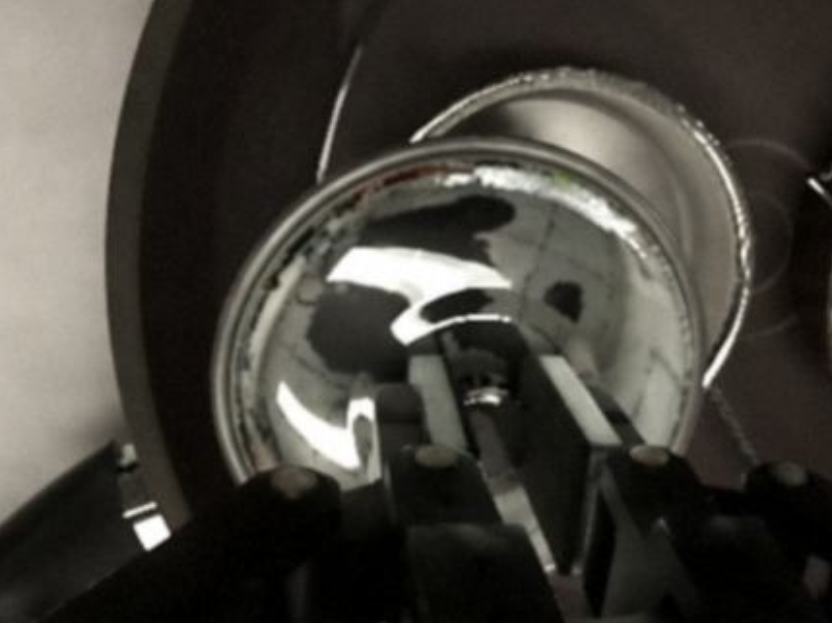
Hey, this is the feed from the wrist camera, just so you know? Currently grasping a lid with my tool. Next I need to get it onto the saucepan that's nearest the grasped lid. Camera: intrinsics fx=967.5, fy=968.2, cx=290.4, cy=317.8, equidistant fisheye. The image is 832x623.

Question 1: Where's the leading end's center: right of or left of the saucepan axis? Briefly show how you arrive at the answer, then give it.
Leading end at [466, 385], saucepan at [563, 283]
Gap along the axis ≈ 43.7 mm
Pushed straight on, it lands at [434, 312]
Its miss has a component of 127.8 px left
Scale that way ≈ 4.24 px/mm
Offset = 127.8 / 4.24 = 30.1 mm
Answer: Left
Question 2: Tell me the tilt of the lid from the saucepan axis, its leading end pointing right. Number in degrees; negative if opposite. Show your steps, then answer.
Leading end at [466, 385]
20 mm back along its center line: [486, 434]
If it were straight, that would be at [486, 430]
The difference has a component of 0.2 px left
At about 5.83 px/mm, that's 0.2 / 5.83 = 0.0 mm
Its rear end leans asin(0.0 / 20) = 0° that way
Answer: 0
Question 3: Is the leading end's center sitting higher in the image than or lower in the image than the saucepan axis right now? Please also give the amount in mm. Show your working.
Leading end at [466, 385], saucepan at [563, 283]
Gap along the axis ≈ 43.7 mm
Pushed straight on, it lands at [434, 312]
Its miss has a component of 29.6 px down in the image
Scale that way ≈ 4.19 px/mm
Offset = 29.6 / 4.19 = 7.1 mm
Answer: 7.1 mm lower
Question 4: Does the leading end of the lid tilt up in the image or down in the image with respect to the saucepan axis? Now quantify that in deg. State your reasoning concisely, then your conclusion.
Leading end at [466, 385]
20 mm back along its center line: [486, 434]
If it were straight, that would be at [486, 430]
The difference has a component of 3.9 px down in the image
At about 5.44 px/mm, that's 3.9 / 5.44 = 0.7 mm
Its rear end leans asin(0.7 / 20) = 2° that way, so its leading end points up in the image
Answer: 2° up
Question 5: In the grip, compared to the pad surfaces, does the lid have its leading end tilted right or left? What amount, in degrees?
1° left
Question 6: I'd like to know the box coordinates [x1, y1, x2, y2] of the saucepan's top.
[352, 69, 754, 474]
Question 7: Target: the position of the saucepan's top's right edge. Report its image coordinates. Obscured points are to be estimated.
[754, 285]
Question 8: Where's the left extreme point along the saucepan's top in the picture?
[349, 282]
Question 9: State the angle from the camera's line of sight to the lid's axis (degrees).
26
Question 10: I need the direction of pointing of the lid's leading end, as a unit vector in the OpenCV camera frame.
[0.00, -0.35, 0.94]
